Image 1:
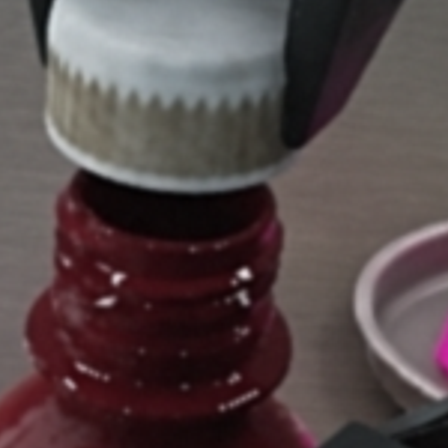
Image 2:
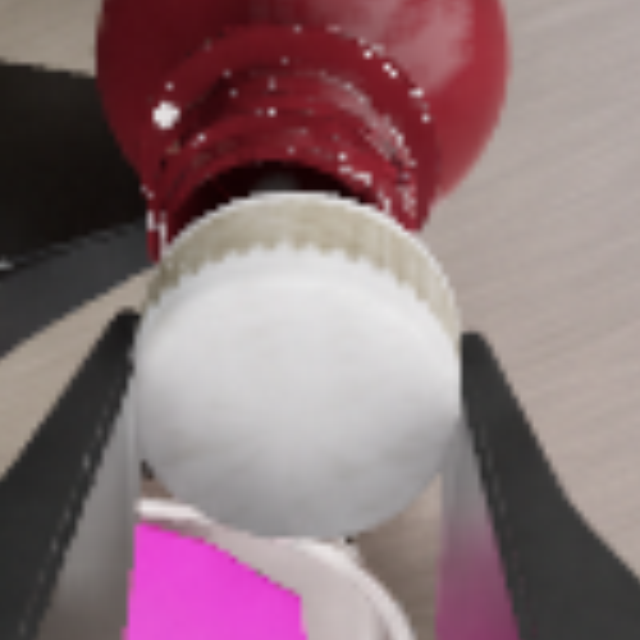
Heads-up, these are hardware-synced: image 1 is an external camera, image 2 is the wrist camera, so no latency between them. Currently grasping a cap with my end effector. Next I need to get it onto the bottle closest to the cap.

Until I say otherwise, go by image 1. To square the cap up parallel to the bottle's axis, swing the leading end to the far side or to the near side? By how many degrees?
near side, 1°

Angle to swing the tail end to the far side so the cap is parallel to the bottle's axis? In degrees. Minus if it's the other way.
1

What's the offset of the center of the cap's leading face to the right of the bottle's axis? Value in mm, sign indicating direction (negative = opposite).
-0.3

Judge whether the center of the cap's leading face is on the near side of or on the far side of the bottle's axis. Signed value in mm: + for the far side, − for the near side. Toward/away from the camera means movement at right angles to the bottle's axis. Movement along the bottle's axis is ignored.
5.3

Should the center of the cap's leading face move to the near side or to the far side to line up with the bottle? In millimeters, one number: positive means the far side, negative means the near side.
-5.3
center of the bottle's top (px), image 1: (173, 191)
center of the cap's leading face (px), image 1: (176, 126)
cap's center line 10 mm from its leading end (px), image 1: (183, 46)
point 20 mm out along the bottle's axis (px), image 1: (189, 26)
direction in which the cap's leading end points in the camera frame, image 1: [-0.07, 0.80, 0.60]
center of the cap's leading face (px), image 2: (299, 330)
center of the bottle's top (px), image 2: (276, 258)
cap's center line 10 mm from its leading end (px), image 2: (293, 389)
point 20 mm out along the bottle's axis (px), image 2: (262, 376)
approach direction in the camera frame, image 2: [0.00, -0.35, 0.94]
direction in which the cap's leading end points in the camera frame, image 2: [0.00, -0.33, 0.94]
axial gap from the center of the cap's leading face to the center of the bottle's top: 5.7 mm
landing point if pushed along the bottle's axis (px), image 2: (302, 298)
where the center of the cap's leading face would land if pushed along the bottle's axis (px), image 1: (172, 170)
